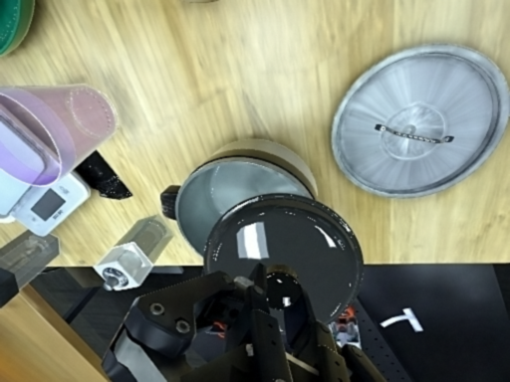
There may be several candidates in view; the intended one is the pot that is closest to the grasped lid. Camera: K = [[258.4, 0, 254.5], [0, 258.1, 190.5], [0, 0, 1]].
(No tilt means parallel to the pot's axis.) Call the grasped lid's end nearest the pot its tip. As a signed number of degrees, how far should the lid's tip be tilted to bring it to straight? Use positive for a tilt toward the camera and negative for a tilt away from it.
+16.5°

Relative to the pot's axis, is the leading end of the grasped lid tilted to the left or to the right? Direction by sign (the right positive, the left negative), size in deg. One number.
-1.3

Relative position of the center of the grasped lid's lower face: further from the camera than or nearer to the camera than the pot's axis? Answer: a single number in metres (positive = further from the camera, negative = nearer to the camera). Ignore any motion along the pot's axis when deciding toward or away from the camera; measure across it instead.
0.0095
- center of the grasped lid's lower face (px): (280,268)
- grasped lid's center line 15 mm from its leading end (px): (279,280)
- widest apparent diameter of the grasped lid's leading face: 160 px
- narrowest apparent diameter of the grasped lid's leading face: 139 px
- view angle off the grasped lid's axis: 32.5°
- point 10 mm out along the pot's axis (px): (241,236)
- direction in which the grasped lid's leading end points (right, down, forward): [0.13, -0.27, 0.95]
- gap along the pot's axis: 0.0220 m
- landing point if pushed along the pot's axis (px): (283,248)
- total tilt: 16.6°
